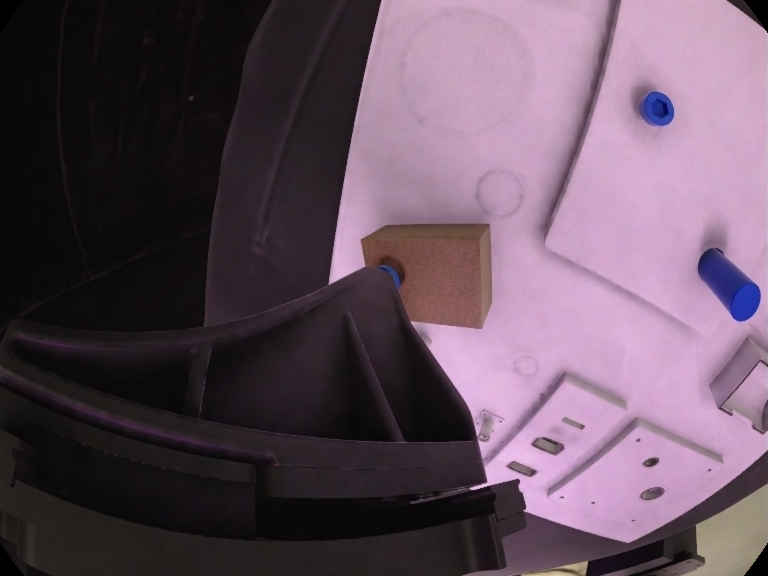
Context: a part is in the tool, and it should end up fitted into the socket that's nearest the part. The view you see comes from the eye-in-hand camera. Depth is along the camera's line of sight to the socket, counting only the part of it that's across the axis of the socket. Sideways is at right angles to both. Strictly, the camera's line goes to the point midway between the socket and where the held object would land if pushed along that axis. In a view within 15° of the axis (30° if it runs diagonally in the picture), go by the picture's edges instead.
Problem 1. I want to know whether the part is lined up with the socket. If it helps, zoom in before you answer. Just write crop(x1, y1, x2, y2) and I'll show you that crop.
crop(340, 210, 450, 320)
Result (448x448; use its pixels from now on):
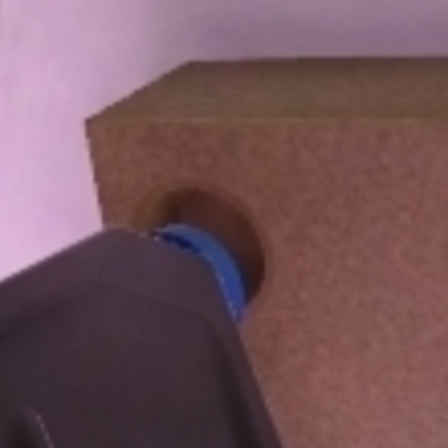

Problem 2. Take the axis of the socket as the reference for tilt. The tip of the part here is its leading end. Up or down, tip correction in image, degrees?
Up 13°

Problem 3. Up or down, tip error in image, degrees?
Down 13°

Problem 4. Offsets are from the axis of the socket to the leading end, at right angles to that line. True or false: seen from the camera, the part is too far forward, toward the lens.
True

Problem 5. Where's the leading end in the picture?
(190, 291)

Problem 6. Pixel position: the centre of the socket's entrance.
(200, 254)

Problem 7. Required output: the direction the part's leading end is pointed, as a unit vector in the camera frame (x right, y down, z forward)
[0.60, -0.24, 0.76]

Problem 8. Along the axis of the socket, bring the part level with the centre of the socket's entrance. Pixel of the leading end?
(250, 237)
